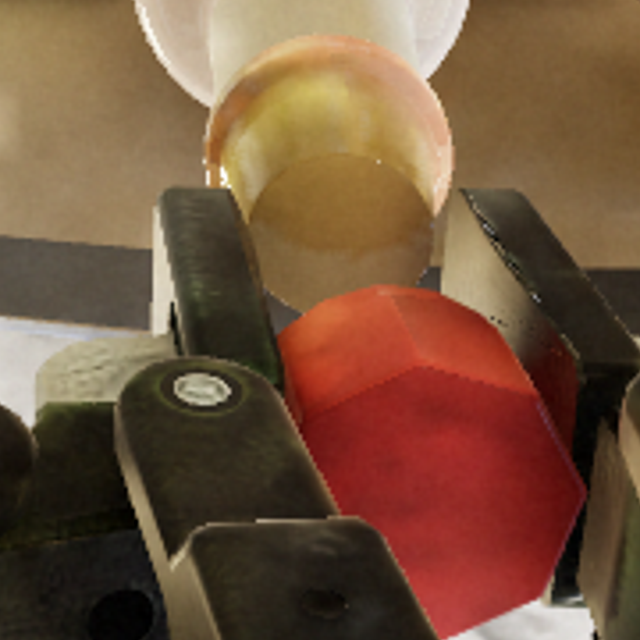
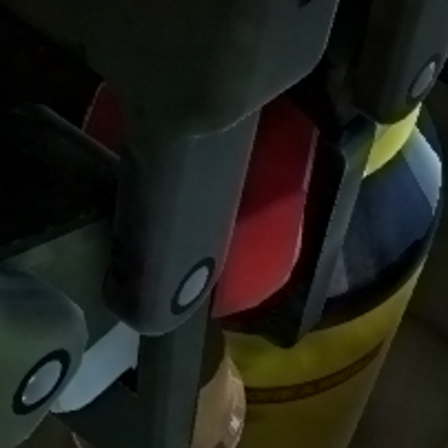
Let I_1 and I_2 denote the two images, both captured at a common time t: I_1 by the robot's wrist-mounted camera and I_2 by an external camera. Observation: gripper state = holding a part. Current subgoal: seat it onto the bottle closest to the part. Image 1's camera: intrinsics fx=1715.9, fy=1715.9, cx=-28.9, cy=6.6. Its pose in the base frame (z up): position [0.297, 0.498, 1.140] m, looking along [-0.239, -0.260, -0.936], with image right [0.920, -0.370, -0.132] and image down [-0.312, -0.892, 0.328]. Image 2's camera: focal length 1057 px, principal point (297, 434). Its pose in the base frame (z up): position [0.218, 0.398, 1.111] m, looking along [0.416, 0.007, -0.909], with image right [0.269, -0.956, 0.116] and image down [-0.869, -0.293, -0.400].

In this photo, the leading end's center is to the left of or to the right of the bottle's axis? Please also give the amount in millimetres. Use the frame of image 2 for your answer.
right, 4.1 mm

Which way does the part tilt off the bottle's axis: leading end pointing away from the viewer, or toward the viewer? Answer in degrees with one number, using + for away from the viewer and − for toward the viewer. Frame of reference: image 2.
-8

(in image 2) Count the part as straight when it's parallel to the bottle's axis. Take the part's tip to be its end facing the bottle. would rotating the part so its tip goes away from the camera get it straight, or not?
yes
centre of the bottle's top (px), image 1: (340, 238)
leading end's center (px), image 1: (385, 414)
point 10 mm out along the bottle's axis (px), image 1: (347, 288)
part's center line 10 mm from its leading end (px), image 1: (413, 476)
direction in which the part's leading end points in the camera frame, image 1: [0.01, -0.26, 0.97]
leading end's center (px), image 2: (193, 235)
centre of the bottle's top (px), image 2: (157, 341)
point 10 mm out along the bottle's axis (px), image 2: (156, 302)
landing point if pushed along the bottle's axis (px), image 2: (188, 344)
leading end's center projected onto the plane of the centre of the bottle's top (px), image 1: (361, 272)

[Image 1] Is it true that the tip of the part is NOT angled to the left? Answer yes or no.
no

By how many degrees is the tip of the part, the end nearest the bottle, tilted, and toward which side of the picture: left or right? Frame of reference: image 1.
8° to the left
